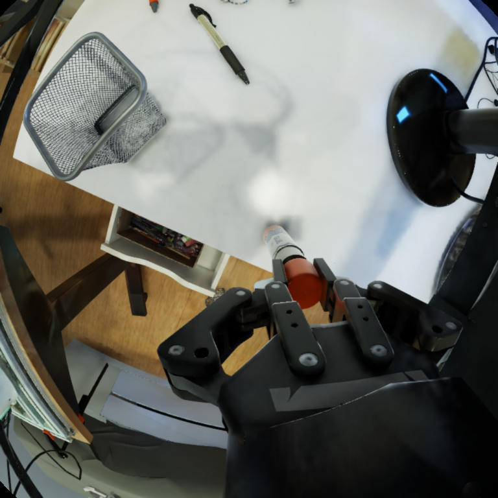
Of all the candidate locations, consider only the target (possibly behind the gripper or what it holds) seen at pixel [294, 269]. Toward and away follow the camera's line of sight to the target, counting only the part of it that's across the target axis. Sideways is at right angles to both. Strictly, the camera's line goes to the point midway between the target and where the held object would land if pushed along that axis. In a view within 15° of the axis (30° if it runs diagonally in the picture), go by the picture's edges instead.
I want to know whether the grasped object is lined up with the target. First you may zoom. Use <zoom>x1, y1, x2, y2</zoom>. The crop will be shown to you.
<zoom>260, 210, 360, 310</zoom>
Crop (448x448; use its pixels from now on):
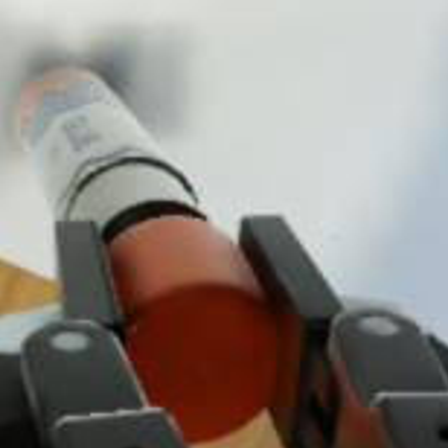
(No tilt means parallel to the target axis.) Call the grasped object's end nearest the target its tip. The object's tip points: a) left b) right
b
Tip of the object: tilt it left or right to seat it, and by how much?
Left by 5°
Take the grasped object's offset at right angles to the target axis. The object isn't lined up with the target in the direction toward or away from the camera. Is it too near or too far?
Too far
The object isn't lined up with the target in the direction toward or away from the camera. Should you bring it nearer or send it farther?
Nearer
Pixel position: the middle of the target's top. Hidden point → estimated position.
(155, 265)
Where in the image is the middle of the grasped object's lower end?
(169, 293)
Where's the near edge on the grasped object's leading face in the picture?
(129, 227)
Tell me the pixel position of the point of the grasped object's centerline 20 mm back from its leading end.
(191, 355)
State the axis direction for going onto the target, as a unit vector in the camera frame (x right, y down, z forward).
[-0.05, -0.30, 0.95]
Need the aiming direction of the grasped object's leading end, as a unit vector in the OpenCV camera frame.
[0.02, -0.34, 0.94]
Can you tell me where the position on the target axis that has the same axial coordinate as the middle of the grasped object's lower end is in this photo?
(167, 285)
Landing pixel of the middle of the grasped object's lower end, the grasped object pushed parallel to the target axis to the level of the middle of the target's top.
(157, 273)
